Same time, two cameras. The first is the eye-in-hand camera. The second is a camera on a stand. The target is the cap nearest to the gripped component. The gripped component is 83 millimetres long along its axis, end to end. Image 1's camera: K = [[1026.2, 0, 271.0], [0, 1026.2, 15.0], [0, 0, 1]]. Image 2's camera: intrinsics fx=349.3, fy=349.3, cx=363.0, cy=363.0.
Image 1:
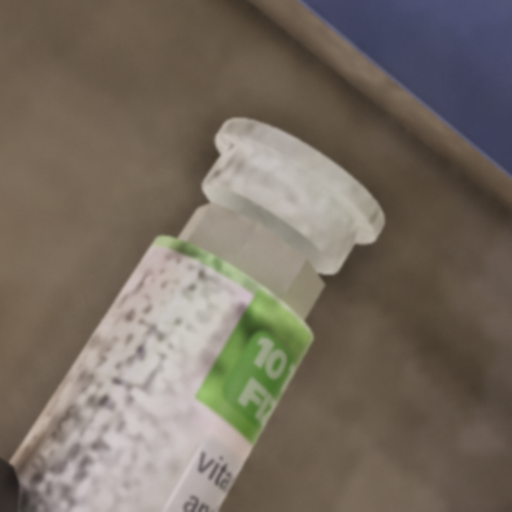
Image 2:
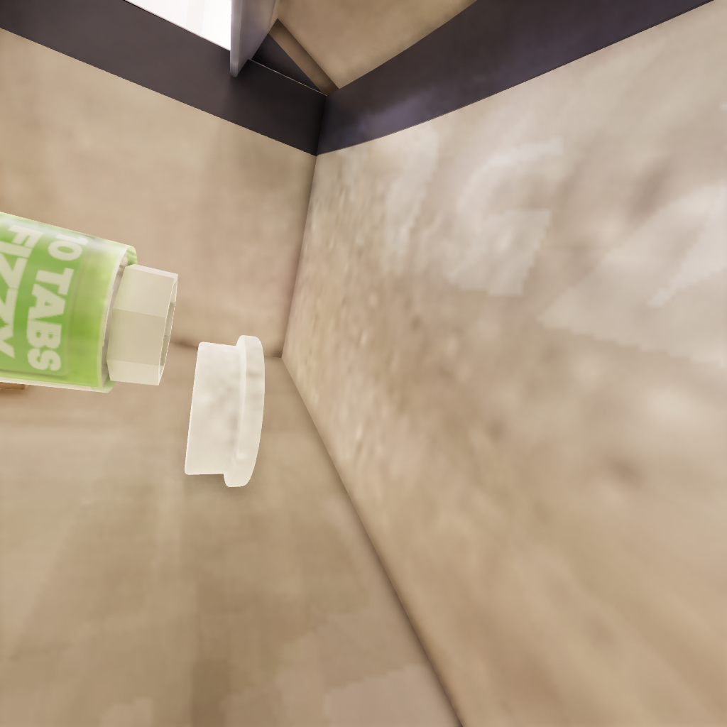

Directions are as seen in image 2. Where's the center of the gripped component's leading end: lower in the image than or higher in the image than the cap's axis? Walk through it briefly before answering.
Leading end at (168, 328), cap at (192, 406)
Gap along the axis ≈ 6.1 mm
Pushed straight in, it lands at (200, 332)
Its miss has a component of 74.4 px up in the image
Scale that way ≈ 4.57 px/mm
Offset = 74.4 / 4.57 = 16.3 mm
Answer: Higher
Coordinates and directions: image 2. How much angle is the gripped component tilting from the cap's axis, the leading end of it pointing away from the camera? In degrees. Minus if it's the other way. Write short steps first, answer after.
If it were straight, the gripped component would be seen about 93° from end-on
It's seen about 93° from end-on
Its tail end leans 93 - 93 = 0°
Answer: 0
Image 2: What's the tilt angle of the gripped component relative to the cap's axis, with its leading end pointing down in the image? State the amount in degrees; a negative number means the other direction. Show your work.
Leading end at (168, 328)
20 mm back along its center line: (46, 308)
If it were straight, that would be at (45, 313)
The difference has a component of 5.7 px up in the image
At about 5.38 px/mm, that's 5.7 / 5.38 = 1.1 mm
Its tail end leans asin(1.1 / 20) = 3° that way, so its leading end points down in the image
Answer: 3
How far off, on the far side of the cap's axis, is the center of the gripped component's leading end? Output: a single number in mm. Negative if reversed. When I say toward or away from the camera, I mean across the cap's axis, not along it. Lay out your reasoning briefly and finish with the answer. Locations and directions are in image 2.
Image 2: leading end at (168, 328), cap at (192, 406)
Image 1: leading end at (260, 245), cap at (268, 229)
Let g be the gap along the axis, d the offset away from image 2's camera, and s the offset downward in image 2
s ≈ -16.3 mm
In image 2 it looks 6.1 mm out along the axis: 1.0 g + 0.01 d = 6.1
In image 1 it looks 0.3 mm across the axis (right is positive): -0.99 d + 0.11 s = 0.3
Solving: g = 6.1 mm, d = -2.1 mm
Answer: -2.1
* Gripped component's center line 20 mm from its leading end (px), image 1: (191, 356)
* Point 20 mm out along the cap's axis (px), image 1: (205, 328)
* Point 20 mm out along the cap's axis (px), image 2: (79, 402)
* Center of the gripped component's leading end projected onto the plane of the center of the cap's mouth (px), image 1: (280, 213)
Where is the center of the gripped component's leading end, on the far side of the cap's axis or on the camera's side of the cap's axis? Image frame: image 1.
Camera's side
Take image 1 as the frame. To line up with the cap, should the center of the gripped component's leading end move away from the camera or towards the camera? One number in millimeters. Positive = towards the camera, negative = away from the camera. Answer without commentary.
-16.4
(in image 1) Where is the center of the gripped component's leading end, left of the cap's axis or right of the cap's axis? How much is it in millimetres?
0.3 mm right
